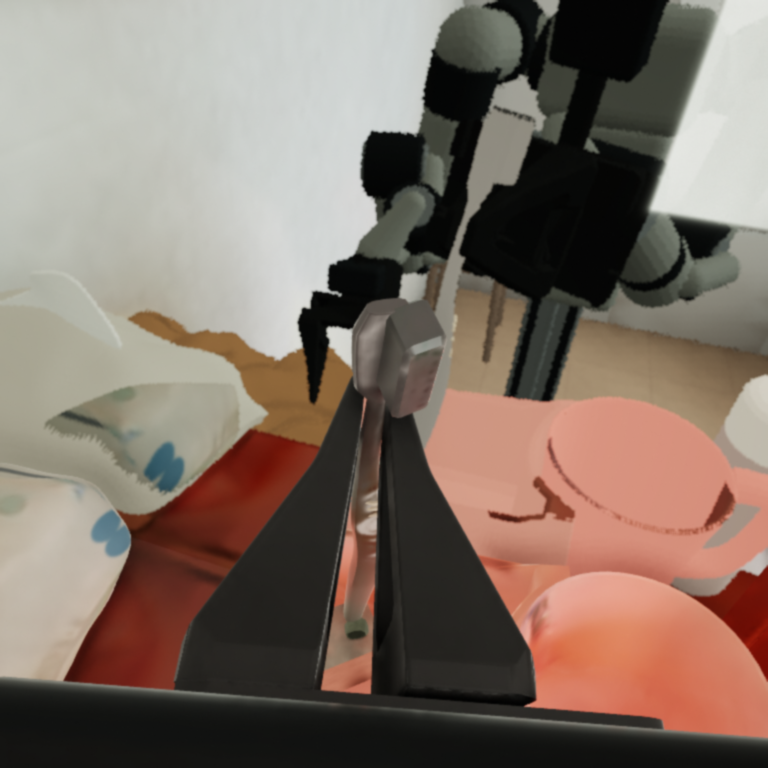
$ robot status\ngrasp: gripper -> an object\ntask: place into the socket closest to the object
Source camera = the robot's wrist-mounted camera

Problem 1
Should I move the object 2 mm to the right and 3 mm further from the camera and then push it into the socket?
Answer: Not yet. That move goes the wrong way. Swing the object's upper end 3° to the left and 12° further from the camera, pivoting on its lower end. Move the object 2 mm to the right and 3 mm nearer to the camera. Then guide it straight in.
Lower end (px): [352, 613]
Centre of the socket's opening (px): [356, 628]
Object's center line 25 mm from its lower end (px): [356, 595]
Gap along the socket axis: 7 mm
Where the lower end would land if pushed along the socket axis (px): [352, 621]
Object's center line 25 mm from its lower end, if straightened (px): [353, 582]
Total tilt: 13°
